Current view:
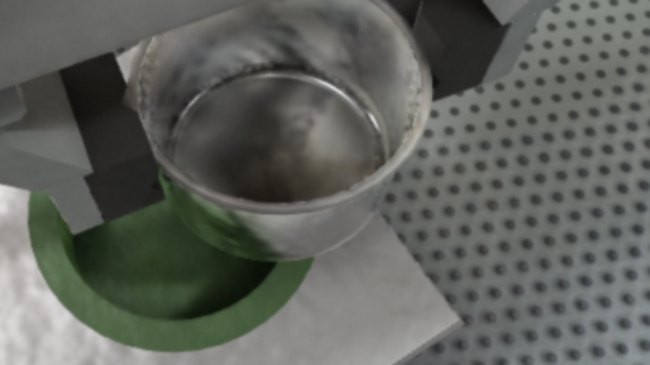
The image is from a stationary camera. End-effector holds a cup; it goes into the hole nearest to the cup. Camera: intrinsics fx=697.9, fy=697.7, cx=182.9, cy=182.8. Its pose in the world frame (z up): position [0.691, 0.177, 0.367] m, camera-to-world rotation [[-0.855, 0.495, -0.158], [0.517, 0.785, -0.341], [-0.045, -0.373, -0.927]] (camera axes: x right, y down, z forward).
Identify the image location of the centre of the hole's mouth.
[174, 202]
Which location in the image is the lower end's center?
[272, 158]
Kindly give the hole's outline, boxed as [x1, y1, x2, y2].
[58, 98, 292, 320]
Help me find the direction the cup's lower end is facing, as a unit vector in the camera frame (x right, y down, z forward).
[0.09, 0.46, 0.88]
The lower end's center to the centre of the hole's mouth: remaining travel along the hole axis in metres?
0.0046 m
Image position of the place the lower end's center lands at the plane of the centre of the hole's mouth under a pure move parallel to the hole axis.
[270, 169]
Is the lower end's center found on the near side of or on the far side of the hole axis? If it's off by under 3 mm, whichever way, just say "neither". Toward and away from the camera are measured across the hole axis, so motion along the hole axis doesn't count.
Far side
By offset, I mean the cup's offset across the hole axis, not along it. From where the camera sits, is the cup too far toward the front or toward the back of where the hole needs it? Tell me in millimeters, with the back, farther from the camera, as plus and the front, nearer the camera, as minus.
+6.7 mm
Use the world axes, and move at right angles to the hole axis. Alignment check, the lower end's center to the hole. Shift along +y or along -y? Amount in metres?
-y, 0.0037 m
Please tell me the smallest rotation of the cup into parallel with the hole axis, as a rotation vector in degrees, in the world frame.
[-6, 1, 0]
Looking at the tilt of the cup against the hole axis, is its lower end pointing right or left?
Right
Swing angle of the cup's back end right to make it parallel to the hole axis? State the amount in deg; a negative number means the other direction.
3
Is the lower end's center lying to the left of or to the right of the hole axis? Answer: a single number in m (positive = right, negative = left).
0.0169
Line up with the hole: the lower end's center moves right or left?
Left
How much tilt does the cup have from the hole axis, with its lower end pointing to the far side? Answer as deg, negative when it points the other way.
-5
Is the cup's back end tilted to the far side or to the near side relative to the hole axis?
Far side
